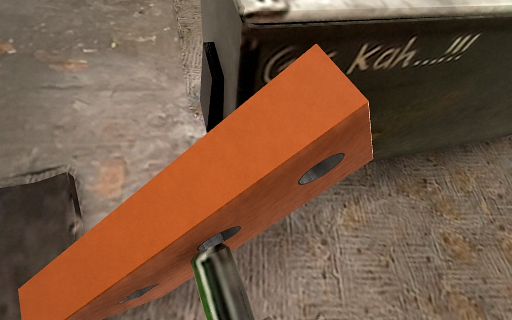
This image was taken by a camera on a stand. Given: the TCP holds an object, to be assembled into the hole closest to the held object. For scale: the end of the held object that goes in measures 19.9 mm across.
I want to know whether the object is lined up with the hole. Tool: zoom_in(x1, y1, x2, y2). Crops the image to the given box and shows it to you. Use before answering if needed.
zoom_in(130, 170, 280, 320)
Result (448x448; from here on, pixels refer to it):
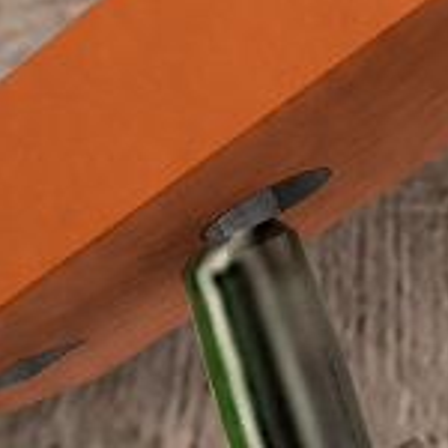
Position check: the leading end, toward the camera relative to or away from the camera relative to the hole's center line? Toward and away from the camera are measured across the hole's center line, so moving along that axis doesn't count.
toward
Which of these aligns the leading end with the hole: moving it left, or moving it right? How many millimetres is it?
right, 7 mm
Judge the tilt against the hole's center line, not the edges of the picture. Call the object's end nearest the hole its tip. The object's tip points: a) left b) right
b
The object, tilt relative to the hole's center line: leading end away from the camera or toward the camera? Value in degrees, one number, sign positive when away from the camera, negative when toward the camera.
-10.8
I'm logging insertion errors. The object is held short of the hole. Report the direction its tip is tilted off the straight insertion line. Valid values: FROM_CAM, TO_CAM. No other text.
TO_CAM
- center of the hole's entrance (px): [267, 205]
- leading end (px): [233, 233]
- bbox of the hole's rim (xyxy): [205, 170, 327, 238]
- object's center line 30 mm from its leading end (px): [297, 424]
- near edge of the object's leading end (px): [231, 234]
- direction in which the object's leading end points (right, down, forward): [-0.37, -0.90, 0.24]
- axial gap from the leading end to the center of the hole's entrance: 3 mm
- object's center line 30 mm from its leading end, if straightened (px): [314, 420]
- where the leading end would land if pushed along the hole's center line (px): [225, 214]
